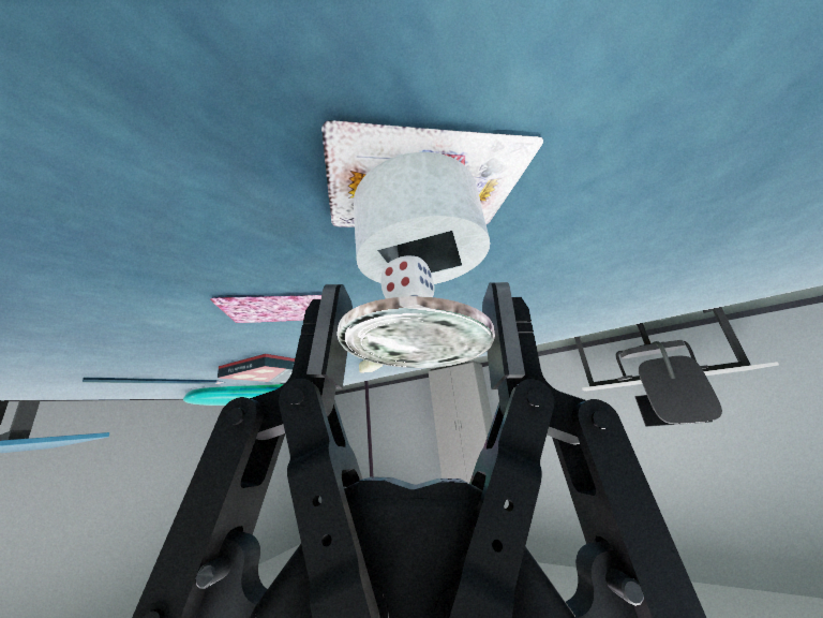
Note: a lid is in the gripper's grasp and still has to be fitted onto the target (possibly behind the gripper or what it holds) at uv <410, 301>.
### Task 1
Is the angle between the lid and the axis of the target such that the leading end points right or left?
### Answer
right
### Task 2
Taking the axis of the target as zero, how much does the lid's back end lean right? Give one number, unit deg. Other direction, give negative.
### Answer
-7
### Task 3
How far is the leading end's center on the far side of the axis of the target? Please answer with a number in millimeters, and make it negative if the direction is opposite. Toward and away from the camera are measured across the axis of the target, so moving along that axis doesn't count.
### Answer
-3
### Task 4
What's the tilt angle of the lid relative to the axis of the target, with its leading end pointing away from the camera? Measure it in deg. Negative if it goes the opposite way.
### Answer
+9
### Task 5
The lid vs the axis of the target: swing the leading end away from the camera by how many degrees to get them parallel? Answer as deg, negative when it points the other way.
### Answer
-9
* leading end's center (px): (415, 335)
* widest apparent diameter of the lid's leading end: 156 px
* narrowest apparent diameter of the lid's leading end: 64 px
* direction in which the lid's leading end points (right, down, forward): [0.02, -0.88, 0.48]
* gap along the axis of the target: 16 mm
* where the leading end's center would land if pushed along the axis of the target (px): (411, 299)
